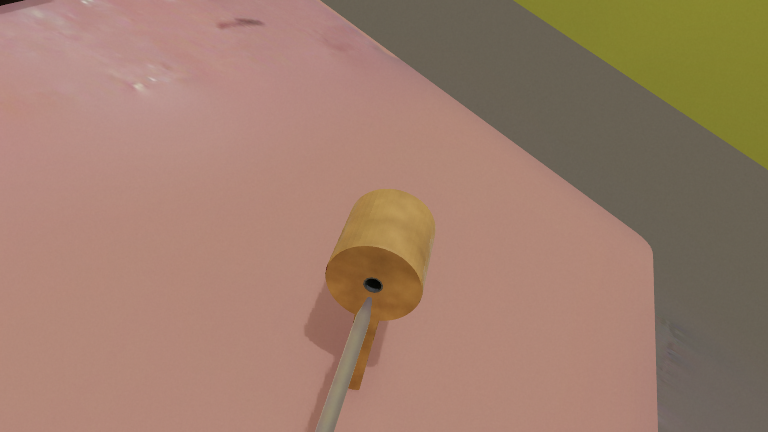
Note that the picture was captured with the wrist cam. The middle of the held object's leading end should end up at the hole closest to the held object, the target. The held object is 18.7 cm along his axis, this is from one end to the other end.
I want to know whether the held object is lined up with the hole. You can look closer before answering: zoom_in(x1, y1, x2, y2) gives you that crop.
zoom_in(290, 250, 440, 400)
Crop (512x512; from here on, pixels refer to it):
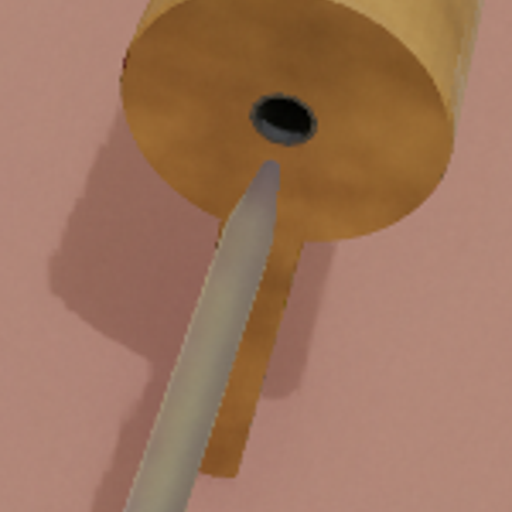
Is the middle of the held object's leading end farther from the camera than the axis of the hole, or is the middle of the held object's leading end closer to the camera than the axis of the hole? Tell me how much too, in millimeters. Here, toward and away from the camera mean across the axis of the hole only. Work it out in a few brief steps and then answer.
Leading end at [271, 166], hole at [283, 119]
Gap along the axis ≈ 3.5 mm
Pushed straight in, it lands at [280, 139]
Its miss has a component of 19.3 px farther from the camera
Scale that way ≈ 8.51 px/mm
Offset = 19.3 / 8.51 = 2.3 mm
Answer: Farther, 2.3 mm
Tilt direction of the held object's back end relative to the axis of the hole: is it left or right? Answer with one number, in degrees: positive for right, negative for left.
-1
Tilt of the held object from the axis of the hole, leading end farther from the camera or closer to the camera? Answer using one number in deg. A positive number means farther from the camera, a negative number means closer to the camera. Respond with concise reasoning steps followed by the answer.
If it were straight, the held object would be seen about 45° from end-on
It's seen about 46° from end-on
Its back end leans 46 - 45 = 1° farther from the camera, so its leading end points closer to the camera
Answer: -1
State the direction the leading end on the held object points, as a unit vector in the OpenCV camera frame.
[0.21, -0.58, 0.79]
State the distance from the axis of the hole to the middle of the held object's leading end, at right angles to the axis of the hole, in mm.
2.3 mm
